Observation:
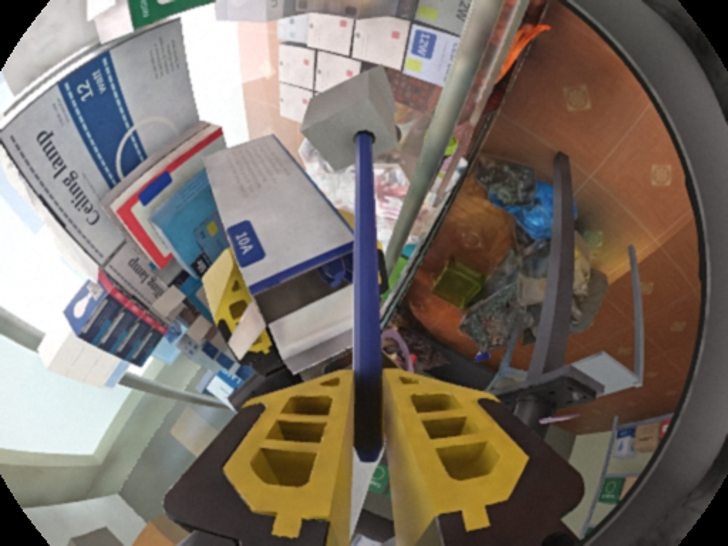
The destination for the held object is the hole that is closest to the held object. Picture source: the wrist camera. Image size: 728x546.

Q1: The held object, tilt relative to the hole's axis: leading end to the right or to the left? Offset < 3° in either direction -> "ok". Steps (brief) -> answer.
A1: Leading end at [363, 139]
50 mm back along its center line: [365, 225]
If it were straight, that would be at [362, 217]
The difference has a component of 2.8 px to the right
At about 2.58 px/mm, that's 2.8 / 2.58 = 1.1 mm
Its rear end leans asin(1.1 / 50) = 1° that way, so its leading end points to the left
Answer: ok
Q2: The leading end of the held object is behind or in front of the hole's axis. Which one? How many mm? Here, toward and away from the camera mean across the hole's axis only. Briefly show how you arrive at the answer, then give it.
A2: Leading end at [363, 139], hole at [364, 138]
Gap along the axis ≈ 0.8 mm
Pushed straight in, it lands at [363, 138]
Its miss has a component of 0.4 px toward the viewer
Scale that way ≈ 1.58 px/mm
Offset = 0.4 / 1.58 = 0.3 mm
Answer: In front, 0.3 mm
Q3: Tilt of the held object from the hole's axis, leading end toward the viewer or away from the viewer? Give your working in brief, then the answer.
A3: Leading end at [363, 139]
50 mm back along its center line: [365, 225]
If it were straight, that would be at [362, 217]
The difference has a component of 8.7 px away from the viewer
At about 1.55 px/mm, that's 8.7 / 1.55 = 5.6 mm
Its rear end leans asin(5.6 / 50) = 6° that way, so its leading end points toward the viewer
Answer: Toward
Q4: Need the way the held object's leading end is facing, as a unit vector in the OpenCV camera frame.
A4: [-0.01, -0.94, 0.35]
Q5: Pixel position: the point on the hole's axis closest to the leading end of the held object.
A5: [364, 139]
